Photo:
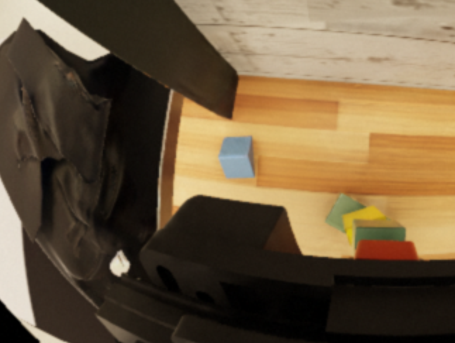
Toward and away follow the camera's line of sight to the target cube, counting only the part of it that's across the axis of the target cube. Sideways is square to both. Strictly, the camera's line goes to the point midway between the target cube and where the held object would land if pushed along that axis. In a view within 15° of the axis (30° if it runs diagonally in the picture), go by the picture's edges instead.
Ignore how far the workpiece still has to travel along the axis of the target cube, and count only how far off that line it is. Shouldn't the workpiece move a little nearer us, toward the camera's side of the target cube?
Yes

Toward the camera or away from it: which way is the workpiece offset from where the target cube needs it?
Away

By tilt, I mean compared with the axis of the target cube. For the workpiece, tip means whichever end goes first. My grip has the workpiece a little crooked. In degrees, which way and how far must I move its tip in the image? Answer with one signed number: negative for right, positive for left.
10°
